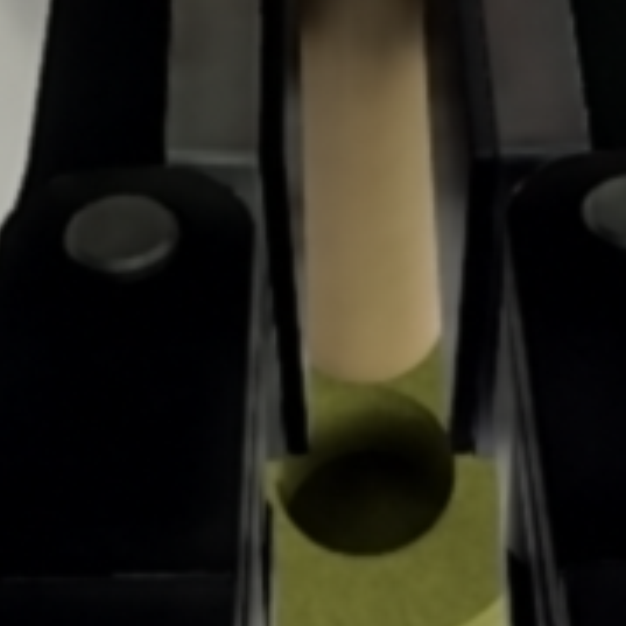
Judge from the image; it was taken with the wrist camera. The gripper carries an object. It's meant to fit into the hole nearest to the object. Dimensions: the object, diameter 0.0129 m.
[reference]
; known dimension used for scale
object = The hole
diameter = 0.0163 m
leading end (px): (364, 311)
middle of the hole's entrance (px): (365, 469)
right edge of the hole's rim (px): (455, 463)
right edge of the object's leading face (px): (442, 307)
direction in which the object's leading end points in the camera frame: [-0.03, 0.57, 0.82]
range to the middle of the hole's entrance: 21.3 cm
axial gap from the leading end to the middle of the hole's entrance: 22.9 mm
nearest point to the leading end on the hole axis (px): (358, 358)
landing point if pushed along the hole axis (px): (370, 425)
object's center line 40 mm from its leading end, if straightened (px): (351, 48)
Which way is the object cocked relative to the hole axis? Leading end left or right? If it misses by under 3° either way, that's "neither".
neither
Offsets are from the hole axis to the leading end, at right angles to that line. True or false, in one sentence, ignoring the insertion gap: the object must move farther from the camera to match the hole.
False, it must not move farther from the camera.
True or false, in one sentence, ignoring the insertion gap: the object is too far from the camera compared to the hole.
True, it is too far from the camera.
